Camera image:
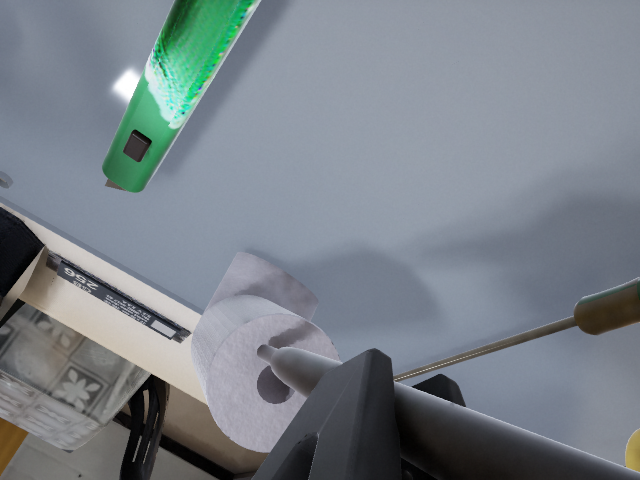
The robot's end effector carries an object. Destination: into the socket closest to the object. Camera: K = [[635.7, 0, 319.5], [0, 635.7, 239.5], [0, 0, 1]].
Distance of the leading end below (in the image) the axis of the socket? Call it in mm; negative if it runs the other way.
-9
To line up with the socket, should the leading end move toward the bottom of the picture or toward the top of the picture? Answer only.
down
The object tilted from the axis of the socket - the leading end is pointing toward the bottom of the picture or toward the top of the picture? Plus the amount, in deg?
2° down
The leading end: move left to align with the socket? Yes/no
no
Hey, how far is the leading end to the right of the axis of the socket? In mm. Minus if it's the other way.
-4
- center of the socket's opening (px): (277, 383)
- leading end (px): (264, 352)
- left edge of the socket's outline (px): (256, 384)
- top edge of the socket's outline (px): (277, 363)
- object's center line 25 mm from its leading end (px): (295, 367)
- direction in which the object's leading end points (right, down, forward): [-0.35, 0.04, 0.94]
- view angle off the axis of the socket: 17°
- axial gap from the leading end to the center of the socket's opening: 3 mm
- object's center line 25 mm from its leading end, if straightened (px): (285, 372)
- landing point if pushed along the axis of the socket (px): (262, 350)
